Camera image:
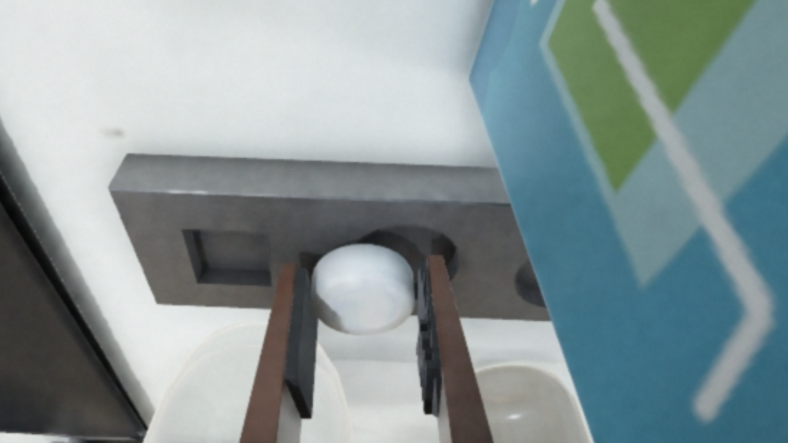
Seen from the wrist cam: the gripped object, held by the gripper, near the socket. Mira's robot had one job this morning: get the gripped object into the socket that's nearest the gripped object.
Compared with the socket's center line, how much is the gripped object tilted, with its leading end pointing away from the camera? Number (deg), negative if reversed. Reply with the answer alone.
0

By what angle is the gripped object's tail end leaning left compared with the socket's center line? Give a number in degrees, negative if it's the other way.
0
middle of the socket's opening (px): (401, 266)
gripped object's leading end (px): (362, 278)
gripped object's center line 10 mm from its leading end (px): (362, 303)
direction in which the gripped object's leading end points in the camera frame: [0.05, -0.74, 0.67]
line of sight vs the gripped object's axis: 50 degrees
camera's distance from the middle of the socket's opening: 15.2 cm
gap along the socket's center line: 5 mm
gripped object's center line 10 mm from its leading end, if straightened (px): (362, 303)
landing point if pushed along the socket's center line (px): (362, 266)
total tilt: 0 degrees
